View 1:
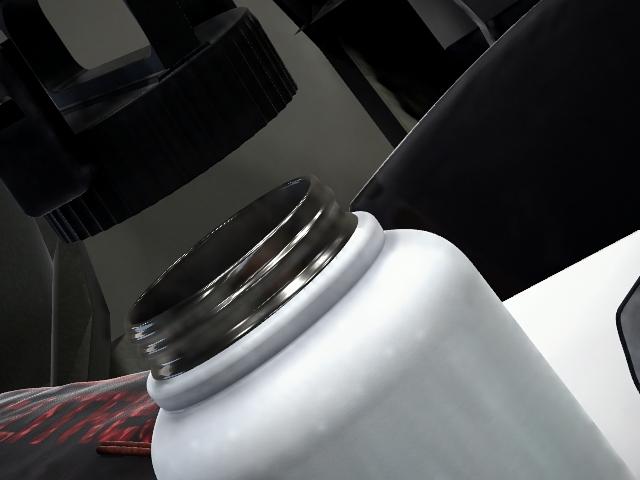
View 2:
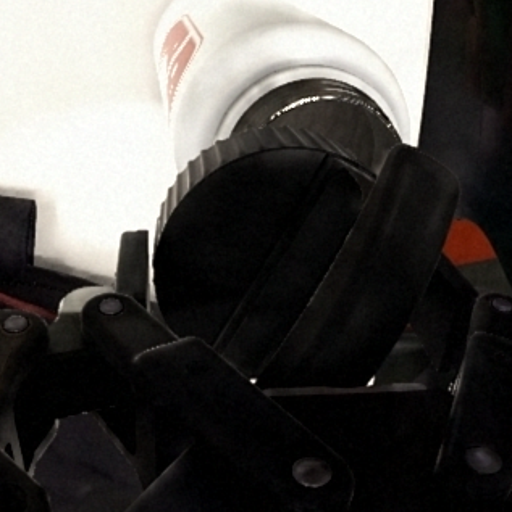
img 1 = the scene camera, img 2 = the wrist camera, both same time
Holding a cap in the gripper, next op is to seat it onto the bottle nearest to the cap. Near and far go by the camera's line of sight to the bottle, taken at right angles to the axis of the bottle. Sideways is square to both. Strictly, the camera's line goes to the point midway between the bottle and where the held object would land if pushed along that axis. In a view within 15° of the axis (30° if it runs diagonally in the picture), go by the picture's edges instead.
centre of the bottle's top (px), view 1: x=218, y=249
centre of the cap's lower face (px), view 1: x=179, y=164
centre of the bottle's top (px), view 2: x=324, y=182
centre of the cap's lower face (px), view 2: x=272, y=238
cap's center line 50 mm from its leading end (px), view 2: x=309, y=334
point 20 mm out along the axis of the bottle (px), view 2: x=343, y=210
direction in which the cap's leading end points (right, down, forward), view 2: [-0.02, -0.48, 0.88]
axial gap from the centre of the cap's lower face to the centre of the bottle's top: 18.7 mm
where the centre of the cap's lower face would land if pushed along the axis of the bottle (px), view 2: x=260, y=210
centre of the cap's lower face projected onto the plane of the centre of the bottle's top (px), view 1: x=227, y=224

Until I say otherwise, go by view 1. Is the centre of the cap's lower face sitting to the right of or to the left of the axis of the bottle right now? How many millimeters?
right, 5.4 mm

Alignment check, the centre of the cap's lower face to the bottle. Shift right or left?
left

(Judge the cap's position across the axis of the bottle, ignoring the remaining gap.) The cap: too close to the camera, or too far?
Too far

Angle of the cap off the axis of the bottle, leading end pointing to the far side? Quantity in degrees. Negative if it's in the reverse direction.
1.0

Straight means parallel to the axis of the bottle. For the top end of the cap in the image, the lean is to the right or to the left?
right

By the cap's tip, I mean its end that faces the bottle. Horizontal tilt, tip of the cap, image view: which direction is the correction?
Right
